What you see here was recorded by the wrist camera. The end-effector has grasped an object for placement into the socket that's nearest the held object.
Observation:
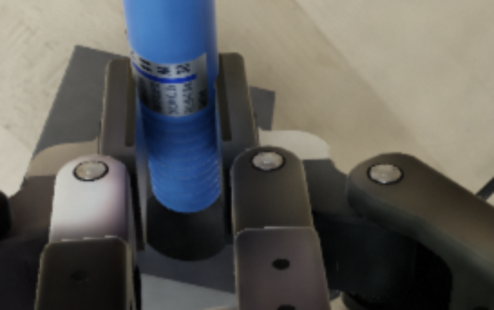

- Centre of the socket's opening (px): (184, 224)
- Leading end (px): (187, 182)
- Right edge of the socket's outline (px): (230, 236)
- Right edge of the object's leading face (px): (222, 188)
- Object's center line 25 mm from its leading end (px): (181, 119)
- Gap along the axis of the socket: 0.6 cm
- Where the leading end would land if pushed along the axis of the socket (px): (183, 199)
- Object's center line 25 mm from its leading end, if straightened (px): (208, 102)
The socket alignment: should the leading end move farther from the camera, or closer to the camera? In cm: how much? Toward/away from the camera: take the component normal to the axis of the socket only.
0.8 cm closer
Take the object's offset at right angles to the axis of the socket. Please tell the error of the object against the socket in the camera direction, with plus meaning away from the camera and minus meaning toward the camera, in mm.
+8 mm
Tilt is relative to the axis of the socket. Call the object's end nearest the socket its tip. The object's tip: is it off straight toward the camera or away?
Away, by 14°.
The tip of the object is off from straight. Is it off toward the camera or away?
away
